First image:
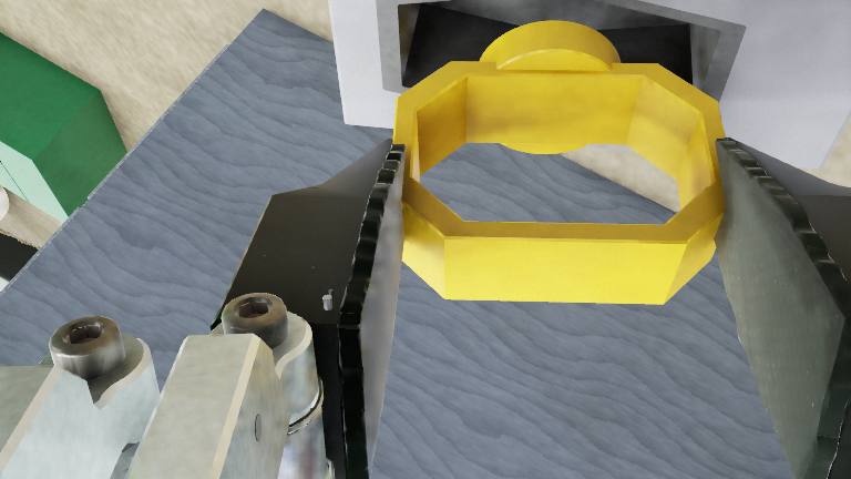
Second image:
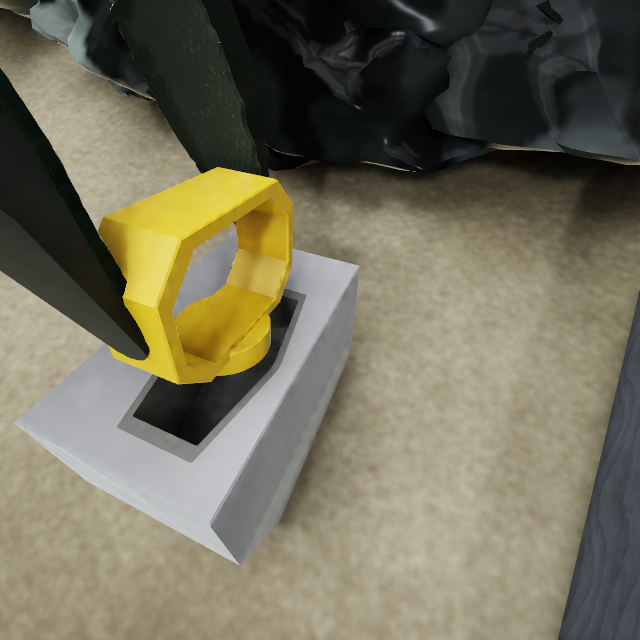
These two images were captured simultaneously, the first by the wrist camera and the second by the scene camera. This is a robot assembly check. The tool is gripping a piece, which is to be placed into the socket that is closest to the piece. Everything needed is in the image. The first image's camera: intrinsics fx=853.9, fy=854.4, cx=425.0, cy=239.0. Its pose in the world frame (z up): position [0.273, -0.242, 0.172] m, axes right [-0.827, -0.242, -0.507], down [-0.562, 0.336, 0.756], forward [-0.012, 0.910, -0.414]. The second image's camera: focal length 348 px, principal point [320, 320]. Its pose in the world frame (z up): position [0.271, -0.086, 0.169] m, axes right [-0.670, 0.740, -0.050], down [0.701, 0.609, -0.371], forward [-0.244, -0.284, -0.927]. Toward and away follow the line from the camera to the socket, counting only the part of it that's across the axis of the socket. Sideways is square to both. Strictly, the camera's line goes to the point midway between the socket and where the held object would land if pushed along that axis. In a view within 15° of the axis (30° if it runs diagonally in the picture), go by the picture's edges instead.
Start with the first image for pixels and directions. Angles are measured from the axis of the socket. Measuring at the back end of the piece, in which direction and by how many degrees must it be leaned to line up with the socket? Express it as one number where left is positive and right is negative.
+5.8°
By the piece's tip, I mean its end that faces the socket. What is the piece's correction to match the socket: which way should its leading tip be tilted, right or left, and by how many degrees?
Right, 5.8 degrees
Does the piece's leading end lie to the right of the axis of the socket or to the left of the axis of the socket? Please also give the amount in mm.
0 mm
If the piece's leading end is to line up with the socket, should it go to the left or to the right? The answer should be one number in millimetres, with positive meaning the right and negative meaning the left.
0
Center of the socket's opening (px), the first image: [550, 60]
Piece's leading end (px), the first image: [547, 75]
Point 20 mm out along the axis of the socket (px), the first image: [543, 148]
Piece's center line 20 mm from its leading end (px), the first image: [553, 168]
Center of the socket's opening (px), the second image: [227, 349]
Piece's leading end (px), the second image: [225, 341]
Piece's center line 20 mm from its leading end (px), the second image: [215, 278]
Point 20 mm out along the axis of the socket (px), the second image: [212, 294]
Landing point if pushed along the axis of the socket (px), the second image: [227, 350]
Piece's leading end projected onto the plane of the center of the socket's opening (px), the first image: [549, 61]
